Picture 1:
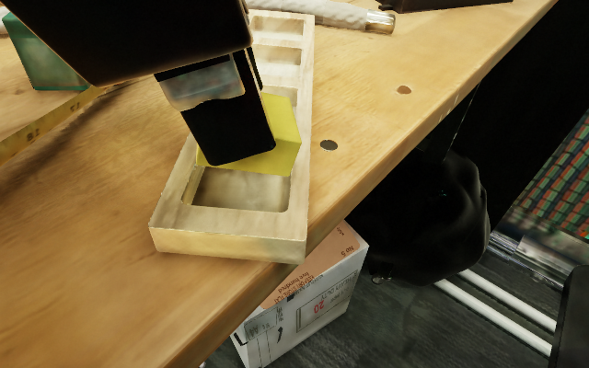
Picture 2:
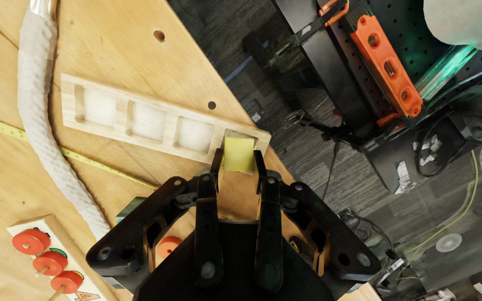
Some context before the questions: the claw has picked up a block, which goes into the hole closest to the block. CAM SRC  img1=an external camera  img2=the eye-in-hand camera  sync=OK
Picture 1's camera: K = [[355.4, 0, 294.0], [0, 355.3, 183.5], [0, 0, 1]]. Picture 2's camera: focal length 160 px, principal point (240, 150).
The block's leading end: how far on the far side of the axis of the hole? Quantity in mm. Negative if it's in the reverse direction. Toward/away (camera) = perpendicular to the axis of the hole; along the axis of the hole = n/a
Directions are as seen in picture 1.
-1
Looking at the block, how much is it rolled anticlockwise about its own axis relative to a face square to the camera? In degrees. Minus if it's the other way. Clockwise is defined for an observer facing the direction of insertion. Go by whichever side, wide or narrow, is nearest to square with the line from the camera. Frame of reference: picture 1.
13
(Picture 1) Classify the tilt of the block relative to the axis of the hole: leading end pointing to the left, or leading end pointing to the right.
Left
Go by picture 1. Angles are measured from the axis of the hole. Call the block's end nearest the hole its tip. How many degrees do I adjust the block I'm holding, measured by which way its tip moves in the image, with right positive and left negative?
14°
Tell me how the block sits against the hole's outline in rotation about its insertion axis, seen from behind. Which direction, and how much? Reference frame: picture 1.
Counterclockwise, 13 degrees
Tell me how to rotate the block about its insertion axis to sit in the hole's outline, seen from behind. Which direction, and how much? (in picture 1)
Clockwise, 13 degrees
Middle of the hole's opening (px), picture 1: (242, 172)
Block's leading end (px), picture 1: (242, 146)
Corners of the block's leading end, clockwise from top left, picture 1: (197, 116), (279, 130), (289, 177), (195, 165)
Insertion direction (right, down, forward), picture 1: [-0.07, 0.72, 0.69]
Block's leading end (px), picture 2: (238, 152)
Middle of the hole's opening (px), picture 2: (237, 149)
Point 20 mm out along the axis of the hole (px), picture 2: (237, 155)
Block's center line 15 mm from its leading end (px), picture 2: (238, 154)
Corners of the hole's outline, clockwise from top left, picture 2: (225, 127), (259, 138), (249, 168), (216, 159)
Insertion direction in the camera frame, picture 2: [-0.02, -0.32, 0.95]
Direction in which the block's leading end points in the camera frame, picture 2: [-0.05, -0.08, 1.00]
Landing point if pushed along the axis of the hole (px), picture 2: (238, 148)
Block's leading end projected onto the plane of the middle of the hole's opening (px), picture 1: (243, 172)
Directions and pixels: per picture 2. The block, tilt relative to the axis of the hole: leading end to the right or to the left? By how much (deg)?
Left, 1°
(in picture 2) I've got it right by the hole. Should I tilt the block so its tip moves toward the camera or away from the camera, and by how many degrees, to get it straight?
Tip toward the camera, 14°
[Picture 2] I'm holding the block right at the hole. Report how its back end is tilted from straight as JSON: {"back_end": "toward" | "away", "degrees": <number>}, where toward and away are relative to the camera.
{"back_end": "toward", "degrees": 14}
